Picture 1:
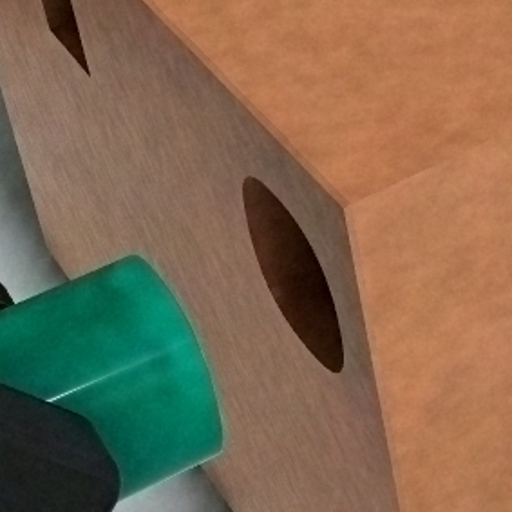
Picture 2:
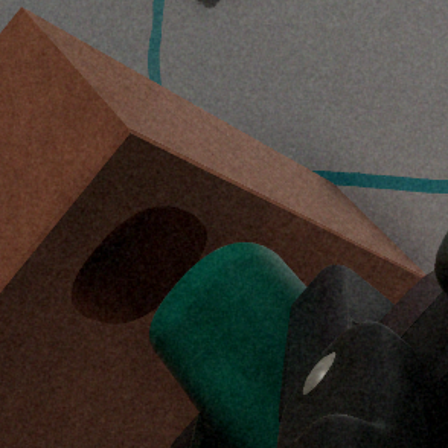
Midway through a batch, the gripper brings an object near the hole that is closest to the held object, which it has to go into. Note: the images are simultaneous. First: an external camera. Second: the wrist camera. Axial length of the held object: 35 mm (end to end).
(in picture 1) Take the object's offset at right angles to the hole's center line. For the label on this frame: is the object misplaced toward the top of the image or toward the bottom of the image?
Bottom

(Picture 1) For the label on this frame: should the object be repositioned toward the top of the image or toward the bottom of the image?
Top

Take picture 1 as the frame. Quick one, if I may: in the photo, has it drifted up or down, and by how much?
Down, 2.0 mm

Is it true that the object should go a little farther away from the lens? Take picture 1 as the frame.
Yes
